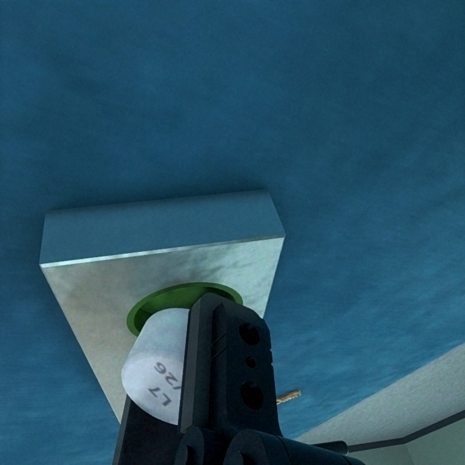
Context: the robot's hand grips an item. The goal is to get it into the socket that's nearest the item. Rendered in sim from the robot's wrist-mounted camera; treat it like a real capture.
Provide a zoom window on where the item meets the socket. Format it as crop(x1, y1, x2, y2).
crop(100, 230, 280, 410)
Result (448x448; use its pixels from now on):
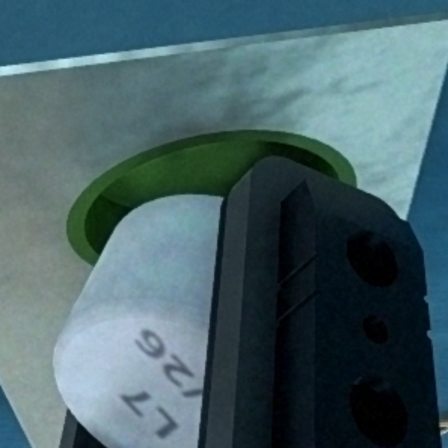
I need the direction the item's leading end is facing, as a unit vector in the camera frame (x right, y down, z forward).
[0.23, -0.51, 0.83]
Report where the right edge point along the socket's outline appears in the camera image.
(341, 190)
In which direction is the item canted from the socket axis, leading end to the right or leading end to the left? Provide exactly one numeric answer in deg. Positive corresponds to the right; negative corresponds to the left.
25.2
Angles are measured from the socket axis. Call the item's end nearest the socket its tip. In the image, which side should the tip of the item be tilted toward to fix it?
Left
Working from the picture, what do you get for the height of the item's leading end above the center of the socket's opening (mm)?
11.1 mm
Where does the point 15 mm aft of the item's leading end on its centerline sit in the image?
(184, 388)
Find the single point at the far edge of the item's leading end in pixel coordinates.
(222, 369)
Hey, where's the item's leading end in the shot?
(225, 289)
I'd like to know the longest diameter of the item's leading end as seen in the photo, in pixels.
252 px
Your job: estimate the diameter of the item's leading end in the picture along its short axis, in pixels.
165 px
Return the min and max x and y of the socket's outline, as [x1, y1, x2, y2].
[84, 140, 340, 275]
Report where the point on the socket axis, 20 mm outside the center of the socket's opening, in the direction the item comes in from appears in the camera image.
(239, 357)
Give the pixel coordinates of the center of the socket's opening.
(216, 213)
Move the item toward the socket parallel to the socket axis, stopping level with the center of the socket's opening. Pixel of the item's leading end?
(213, 212)
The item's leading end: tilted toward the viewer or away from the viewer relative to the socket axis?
Away
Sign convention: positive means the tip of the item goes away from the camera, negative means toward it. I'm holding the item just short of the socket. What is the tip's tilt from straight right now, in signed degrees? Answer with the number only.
19.0
